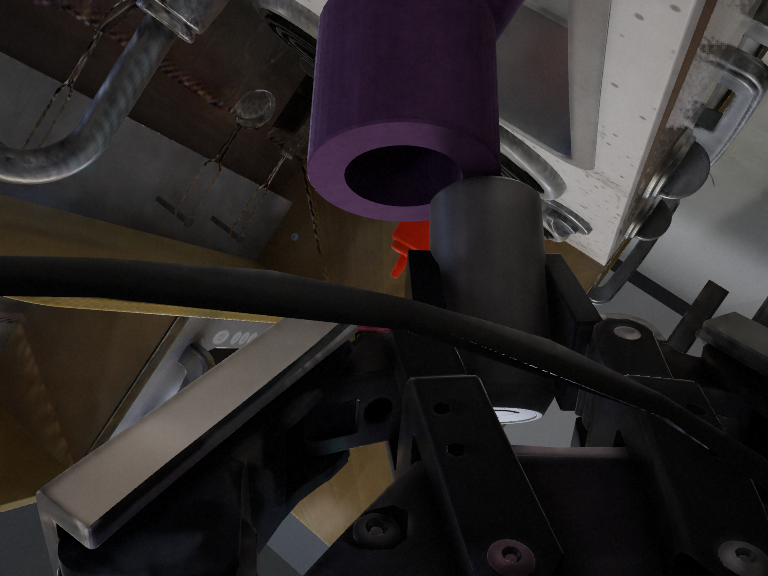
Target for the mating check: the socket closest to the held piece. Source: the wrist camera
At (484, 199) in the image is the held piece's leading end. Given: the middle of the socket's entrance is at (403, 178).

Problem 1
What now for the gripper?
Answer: Shift the held piece 19.9 mm left and 8.8 mm toward the camera. Then push it straight in.
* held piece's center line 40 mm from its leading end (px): (490, 353)
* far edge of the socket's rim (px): (406, 206)
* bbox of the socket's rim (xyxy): [344, 145, 462, 206]
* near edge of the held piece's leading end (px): (487, 171)
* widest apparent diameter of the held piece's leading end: 109 px
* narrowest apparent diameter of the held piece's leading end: 51 px
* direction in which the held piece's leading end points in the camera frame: [0.02, -0.94, 0.35]
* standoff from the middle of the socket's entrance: 1.3 mm
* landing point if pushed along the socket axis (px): (484, 194)
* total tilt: 1°
